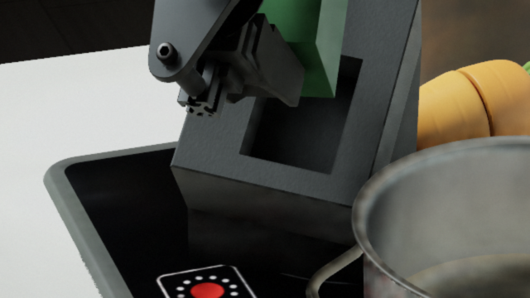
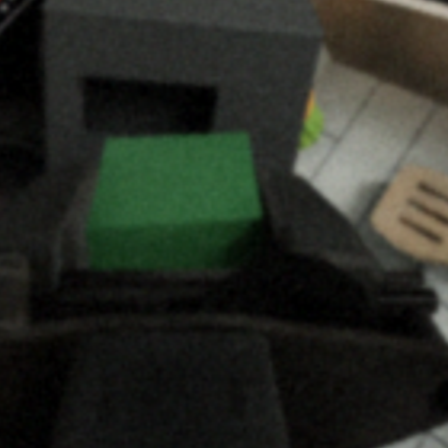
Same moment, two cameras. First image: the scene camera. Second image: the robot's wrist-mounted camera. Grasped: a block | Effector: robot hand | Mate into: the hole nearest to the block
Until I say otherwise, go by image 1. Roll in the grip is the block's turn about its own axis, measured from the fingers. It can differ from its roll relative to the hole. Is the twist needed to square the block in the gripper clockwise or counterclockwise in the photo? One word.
clockwise

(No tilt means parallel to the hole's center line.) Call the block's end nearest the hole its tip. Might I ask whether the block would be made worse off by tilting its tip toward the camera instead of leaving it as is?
Yes

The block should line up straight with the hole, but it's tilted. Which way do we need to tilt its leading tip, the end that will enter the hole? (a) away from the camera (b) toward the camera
a

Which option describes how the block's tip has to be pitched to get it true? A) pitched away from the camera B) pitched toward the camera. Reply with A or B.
A

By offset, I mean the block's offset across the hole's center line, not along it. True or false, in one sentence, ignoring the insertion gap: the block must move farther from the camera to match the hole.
False, it must not move farther from the camera.

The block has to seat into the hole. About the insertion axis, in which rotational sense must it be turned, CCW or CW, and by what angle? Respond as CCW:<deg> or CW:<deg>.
CW:8

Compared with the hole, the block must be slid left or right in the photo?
Left

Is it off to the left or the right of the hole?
right

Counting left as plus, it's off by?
-3.7 mm

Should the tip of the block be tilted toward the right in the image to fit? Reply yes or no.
no

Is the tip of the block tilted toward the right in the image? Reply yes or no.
yes
